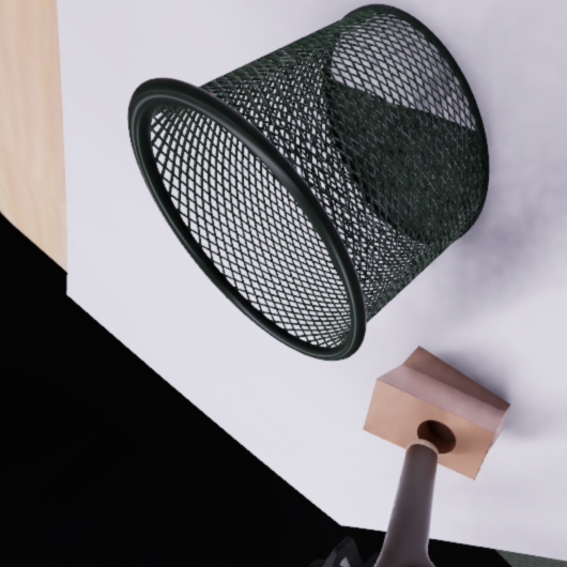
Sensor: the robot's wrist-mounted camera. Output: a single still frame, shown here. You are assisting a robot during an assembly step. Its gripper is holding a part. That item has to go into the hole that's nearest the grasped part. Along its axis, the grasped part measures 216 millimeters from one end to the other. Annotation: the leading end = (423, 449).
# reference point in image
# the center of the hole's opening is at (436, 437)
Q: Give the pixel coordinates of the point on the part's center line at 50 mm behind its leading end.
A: (415, 492)

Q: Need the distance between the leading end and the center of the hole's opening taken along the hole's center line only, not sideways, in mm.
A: 13.4 mm

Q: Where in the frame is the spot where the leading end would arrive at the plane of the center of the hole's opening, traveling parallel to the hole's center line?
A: (429, 441)

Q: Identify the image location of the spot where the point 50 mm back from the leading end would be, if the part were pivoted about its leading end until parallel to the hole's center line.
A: (394, 484)

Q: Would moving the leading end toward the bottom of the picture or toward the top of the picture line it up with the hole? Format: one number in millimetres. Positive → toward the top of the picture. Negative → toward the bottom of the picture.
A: 3.0

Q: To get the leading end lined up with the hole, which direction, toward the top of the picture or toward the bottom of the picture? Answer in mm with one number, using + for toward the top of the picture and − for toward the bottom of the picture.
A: 3.0

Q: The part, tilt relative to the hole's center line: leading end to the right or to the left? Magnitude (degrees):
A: left, 12 degrees

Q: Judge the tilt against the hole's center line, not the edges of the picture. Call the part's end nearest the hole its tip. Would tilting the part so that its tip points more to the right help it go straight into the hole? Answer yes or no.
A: yes

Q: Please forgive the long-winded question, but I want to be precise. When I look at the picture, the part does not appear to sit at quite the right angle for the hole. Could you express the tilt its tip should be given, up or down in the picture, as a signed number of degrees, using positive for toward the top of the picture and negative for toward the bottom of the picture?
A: -5°

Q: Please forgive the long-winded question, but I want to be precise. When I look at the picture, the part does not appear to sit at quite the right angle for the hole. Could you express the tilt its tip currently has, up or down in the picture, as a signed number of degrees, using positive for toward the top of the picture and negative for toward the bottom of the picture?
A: +5°
